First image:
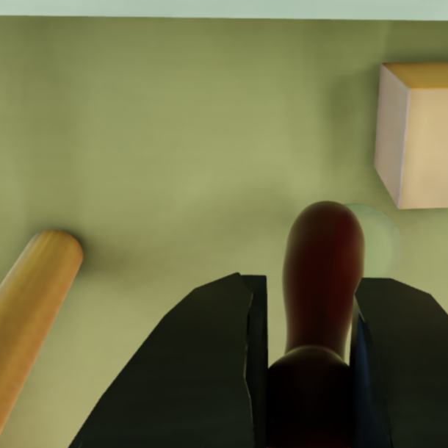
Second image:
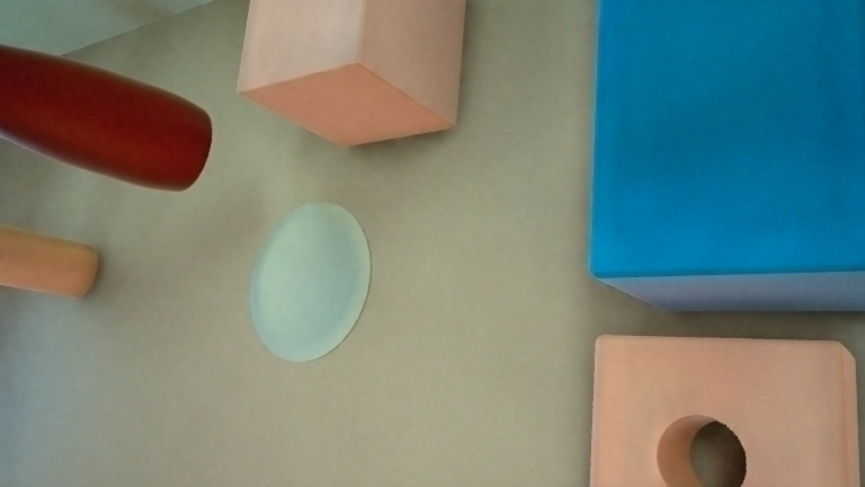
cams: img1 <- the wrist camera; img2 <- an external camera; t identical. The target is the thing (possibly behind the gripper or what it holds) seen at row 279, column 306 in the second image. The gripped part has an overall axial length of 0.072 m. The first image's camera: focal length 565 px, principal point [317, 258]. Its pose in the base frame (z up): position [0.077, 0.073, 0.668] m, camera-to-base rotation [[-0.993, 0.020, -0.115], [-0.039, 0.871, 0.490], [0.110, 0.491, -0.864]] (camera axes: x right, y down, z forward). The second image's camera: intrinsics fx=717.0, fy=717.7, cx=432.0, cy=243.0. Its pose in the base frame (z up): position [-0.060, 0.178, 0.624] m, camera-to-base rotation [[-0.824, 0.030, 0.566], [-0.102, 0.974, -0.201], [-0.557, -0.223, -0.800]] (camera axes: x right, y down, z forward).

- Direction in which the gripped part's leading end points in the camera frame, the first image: [0.06, -0.49, 0.87]
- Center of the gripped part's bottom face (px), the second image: [191, 151]
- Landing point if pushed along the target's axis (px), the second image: [283, 187]
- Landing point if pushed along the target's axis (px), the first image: [316, 191]

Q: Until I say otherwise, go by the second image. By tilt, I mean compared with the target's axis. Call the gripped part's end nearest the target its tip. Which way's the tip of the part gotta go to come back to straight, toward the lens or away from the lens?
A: Away

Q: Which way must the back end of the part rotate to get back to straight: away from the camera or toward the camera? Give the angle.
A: Toward the camera, 9°

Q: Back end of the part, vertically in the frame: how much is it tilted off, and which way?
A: 3°, down

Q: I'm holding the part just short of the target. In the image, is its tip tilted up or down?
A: Up

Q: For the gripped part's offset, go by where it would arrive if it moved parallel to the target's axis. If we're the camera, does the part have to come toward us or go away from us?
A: toward us

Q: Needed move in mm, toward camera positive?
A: 16 mm
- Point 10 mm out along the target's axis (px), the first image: [354, 270]
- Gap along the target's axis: 25 mm
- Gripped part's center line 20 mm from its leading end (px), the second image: [87, 116]
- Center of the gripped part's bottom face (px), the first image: [327, 230]

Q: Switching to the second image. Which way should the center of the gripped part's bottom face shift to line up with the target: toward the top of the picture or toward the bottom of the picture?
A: Down
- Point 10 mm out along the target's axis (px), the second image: [270, 270]
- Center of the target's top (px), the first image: [349, 254]
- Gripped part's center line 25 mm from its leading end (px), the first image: [322, 282]

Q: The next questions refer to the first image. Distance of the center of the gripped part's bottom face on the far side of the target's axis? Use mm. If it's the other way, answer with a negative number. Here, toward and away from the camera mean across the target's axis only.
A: -23

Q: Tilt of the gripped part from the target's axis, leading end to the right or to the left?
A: Right

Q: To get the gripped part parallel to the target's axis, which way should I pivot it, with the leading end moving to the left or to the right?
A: Left
